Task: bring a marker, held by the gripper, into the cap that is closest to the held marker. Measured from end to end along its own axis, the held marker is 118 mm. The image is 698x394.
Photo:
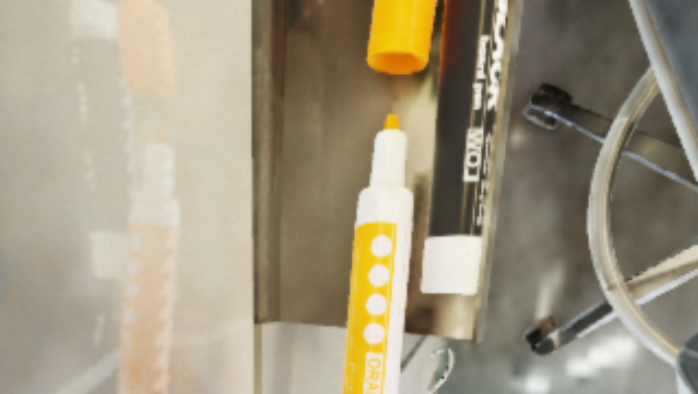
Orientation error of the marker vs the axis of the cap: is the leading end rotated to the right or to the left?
Left
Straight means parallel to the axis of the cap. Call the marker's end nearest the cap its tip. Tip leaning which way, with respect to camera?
Away from the camera.
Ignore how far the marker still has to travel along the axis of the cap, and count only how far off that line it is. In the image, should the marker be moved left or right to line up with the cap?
Left
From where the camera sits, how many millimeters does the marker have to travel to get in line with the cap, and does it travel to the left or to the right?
1 mm, to the left
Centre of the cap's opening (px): (396, 62)
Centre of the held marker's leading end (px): (392, 115)
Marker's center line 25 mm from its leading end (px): (386, 194)
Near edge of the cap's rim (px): (397, 53)
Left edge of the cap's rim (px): (372, 61)
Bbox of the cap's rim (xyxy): [373, 53, 420, 71]
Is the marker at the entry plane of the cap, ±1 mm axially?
No
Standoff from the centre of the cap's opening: 13 mm
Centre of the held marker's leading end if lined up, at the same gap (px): (390, 110)
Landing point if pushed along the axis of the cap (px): (399, 69)
